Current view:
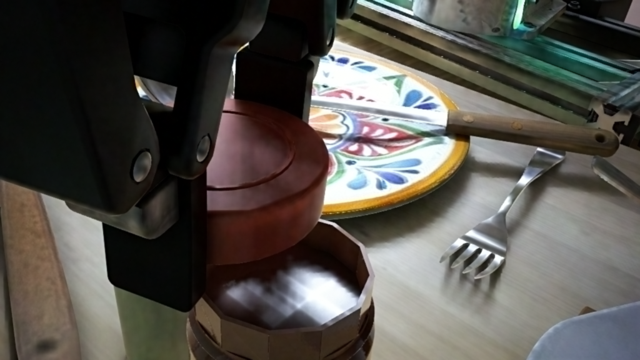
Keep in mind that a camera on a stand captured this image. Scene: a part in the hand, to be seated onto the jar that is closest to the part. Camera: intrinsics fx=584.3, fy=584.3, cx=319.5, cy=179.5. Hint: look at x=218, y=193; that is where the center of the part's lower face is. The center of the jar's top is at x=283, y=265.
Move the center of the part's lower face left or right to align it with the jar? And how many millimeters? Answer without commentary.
Right, 17.1 mm
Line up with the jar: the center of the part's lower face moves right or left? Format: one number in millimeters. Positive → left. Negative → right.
-17.1
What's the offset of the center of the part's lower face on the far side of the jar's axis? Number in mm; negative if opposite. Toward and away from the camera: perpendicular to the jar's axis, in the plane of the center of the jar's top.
8.3
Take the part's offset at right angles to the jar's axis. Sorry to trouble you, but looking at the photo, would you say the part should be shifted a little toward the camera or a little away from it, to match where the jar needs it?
toward
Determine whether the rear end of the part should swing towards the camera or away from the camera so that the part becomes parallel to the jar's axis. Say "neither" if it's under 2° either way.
neither
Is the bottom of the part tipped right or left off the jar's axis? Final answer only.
Left
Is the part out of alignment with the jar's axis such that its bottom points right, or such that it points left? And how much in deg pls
Left, 2°
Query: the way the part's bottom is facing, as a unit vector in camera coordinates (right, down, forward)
[-0.10, 0.82, 0.56]
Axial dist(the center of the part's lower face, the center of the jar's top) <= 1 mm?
No
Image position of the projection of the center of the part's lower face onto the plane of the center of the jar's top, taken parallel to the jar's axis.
x=221, y=246
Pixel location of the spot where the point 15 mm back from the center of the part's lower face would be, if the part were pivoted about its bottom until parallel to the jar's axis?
x=216, y=144
